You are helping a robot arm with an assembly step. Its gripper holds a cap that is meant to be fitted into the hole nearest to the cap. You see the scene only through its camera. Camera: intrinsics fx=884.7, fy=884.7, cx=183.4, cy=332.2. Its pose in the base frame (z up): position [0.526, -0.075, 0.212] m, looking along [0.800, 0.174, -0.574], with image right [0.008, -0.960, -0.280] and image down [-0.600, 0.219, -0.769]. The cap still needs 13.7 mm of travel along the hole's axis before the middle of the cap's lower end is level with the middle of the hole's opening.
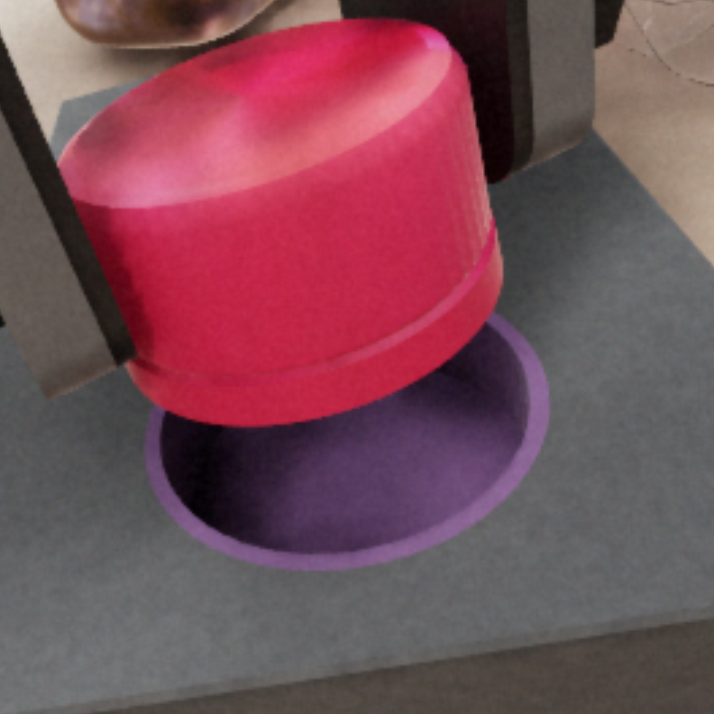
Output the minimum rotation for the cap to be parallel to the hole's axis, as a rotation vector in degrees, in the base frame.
[2, -3, 0]
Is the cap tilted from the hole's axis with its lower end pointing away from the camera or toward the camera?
toward
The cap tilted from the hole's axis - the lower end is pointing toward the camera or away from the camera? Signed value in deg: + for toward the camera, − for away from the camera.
3.0
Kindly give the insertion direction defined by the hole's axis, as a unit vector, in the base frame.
[0.00, 0.00, -1.00]
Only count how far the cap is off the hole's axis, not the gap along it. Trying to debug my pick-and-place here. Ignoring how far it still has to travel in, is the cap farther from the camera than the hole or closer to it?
Closer
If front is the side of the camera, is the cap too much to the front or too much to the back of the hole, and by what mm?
Too much to the front, 2.2 mm.
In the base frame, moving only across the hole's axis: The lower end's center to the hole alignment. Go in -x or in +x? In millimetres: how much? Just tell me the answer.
+x, 2.2 mm
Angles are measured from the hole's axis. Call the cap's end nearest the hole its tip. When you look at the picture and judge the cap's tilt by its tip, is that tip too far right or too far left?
The tip is too far right.
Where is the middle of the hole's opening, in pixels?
(334, 402)
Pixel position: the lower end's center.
(303, 295)
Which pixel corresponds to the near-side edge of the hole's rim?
(371, 548)
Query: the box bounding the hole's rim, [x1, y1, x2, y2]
[160, 290, 530, 553]
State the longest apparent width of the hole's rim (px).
374 px
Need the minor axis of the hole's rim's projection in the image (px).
256 px
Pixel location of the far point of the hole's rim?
(307, 298)
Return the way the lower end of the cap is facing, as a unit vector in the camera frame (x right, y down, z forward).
[0.31, 0.79, 0.53]
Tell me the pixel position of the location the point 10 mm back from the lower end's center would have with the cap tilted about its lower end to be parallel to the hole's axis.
(275, 186)
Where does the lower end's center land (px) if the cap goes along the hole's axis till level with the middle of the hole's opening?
(335, 419)
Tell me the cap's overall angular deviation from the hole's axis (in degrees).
3.6 degrees
